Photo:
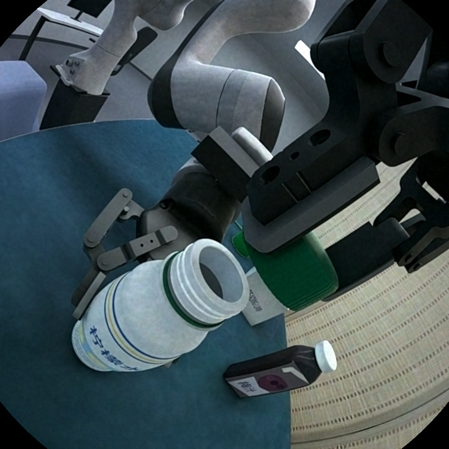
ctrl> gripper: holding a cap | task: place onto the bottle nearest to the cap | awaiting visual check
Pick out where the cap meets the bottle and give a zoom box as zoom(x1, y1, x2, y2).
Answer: zoom(180, 190, 370, 380)
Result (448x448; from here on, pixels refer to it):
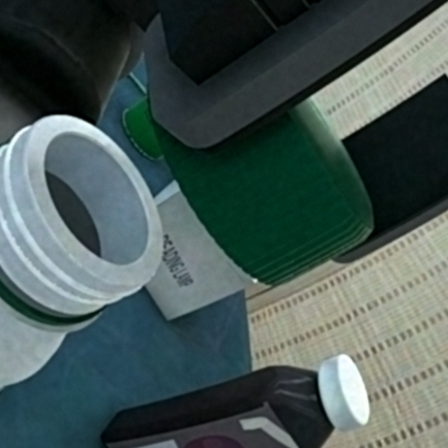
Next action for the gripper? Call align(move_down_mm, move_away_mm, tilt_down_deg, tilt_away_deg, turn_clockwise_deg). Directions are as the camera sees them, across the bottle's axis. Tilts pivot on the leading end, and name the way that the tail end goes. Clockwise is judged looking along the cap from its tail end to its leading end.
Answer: align(-7.9, -6.0, 0, 0, 0)
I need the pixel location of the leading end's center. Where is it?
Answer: [227, 171]
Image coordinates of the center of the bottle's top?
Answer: [102, 195]
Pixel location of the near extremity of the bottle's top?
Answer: [43, 223]
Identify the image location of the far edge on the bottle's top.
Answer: [142, 175]
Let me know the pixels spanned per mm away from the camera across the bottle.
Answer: 3.1
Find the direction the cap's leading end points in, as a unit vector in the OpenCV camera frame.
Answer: [-0.72, 0.56, 0.40]
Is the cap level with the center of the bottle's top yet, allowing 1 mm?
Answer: no
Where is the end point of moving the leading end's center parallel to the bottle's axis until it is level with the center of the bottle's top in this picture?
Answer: [139, 224]
